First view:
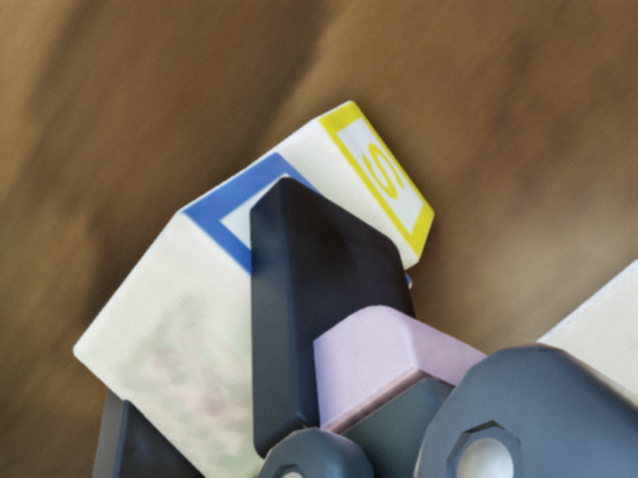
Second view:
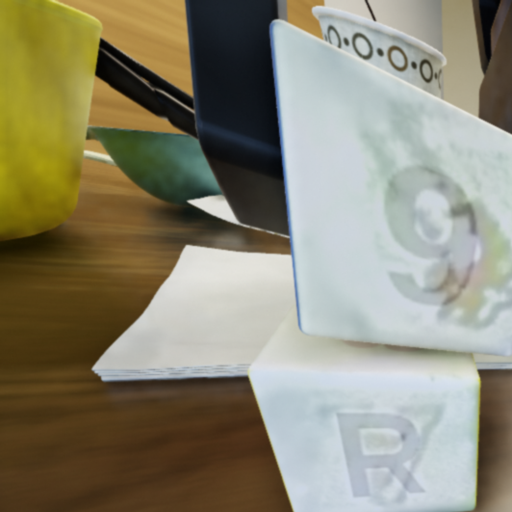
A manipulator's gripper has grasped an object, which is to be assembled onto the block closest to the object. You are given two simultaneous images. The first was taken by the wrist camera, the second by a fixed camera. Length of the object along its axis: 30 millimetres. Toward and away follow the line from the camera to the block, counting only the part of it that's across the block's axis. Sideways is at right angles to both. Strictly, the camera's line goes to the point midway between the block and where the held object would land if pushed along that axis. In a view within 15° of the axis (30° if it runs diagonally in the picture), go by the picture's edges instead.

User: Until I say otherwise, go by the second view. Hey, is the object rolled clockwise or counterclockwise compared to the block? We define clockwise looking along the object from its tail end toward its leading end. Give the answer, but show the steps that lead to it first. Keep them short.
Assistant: Across its leading end, its midline runs from [295, 300] to [487, 329]
Matched to the block, that would run from [297, 294] to [490, 334]
So it's rolled about 11° counterclockwise
Answer: counterclockwise

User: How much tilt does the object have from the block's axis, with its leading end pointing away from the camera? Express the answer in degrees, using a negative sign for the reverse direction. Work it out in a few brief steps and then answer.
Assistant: If it were straight, the object would be seen about 72° from end-on
It's seen about 73° from end-on
Its tail end leans 73 - 72 = 1° away from the camera, so its leading end points towards the camera
Answer: -1

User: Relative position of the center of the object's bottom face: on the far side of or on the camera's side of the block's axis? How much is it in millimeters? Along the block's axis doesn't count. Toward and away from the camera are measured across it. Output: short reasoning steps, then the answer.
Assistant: The second view: leading end at [404, 316], block at [380, 337]
The first view: leading end at [290, 272], block at [298, 237]
Let g be the gap along the axis, d the offset away from the second view's camera, and s the offset to the right in the second view
s ≈ 4.2 mm
In the second view it looks 3.7 mm out along the axis: 0.93 g + 0.35 d - 0.01 s = 3.7
In the first view it looks 3.1 mm across the axis (right is positive): 0.99 d - 0.12 s = 3.1
Solving: g = 2.7 mm, d = 3.6 mm
Answer: far side, 3.6 mm

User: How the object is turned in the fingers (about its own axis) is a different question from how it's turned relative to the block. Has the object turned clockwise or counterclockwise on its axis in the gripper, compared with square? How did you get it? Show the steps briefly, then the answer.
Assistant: Across its leading end, its midline runs from [295, 300] to [487, 329]
Square in the fingers, that would run from [295, 298] to [488, 331]
So it's rolled about 4° counterclockwise
Answer: counterclockwise

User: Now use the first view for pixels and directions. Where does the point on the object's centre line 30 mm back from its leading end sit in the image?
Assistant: [205, 367]

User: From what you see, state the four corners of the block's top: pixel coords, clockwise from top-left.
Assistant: [182, 214], [313, 112], [421, 261], [284, 347]

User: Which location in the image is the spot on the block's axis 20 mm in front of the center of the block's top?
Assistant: [260, 276]

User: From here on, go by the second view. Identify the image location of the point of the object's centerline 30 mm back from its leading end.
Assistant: [414, 103]

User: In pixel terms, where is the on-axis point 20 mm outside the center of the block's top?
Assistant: [360, 198]

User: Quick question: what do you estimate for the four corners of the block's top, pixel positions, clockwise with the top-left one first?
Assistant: [290, 301], [463, 317], [481, 378], [239, 370]

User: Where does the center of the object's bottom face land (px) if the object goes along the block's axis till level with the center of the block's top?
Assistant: [406, 331]

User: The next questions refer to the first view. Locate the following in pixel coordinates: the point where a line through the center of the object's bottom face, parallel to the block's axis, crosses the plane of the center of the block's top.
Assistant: [294, 267]
